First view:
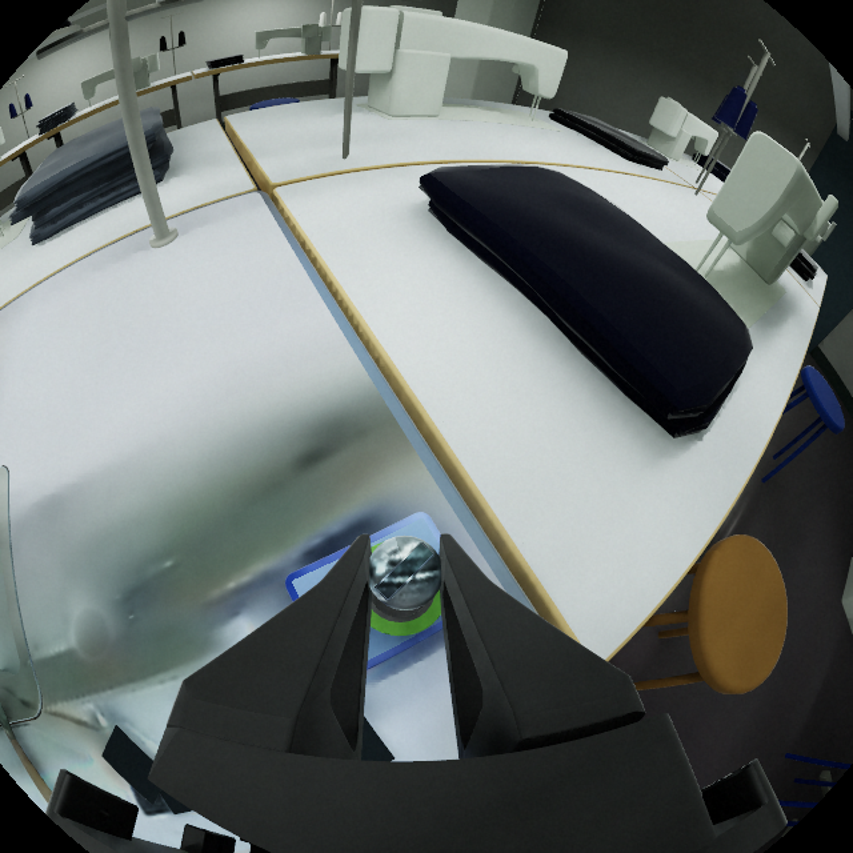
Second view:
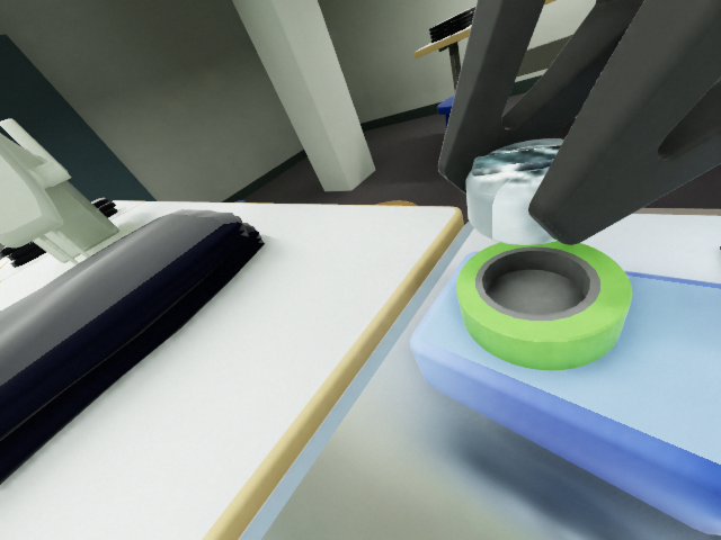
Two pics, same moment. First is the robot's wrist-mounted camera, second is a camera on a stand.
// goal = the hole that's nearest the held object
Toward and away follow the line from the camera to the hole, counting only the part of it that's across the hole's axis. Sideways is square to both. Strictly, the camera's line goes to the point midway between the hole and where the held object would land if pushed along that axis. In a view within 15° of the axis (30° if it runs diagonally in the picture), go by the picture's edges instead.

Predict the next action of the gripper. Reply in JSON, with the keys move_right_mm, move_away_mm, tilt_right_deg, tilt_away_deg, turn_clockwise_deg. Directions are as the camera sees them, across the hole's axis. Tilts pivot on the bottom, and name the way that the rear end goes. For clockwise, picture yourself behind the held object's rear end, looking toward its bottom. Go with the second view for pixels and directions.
{"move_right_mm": 1.2, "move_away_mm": 1.1, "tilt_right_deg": -4, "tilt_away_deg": 3, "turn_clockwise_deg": 0}
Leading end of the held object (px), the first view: (405, 575)
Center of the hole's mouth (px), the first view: (399, 586)
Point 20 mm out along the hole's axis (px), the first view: (404, 581)
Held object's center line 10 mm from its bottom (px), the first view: (405, 571)
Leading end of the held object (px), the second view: (525, 211)
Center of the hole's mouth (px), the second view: (531, 279)
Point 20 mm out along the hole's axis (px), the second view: (532, 214)
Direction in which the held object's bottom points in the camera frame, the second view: [0.32, 0.69, 0.65]
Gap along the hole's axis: 21.6 mm
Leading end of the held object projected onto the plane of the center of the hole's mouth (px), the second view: (525, 282)
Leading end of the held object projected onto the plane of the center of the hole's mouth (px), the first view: (400, 582)
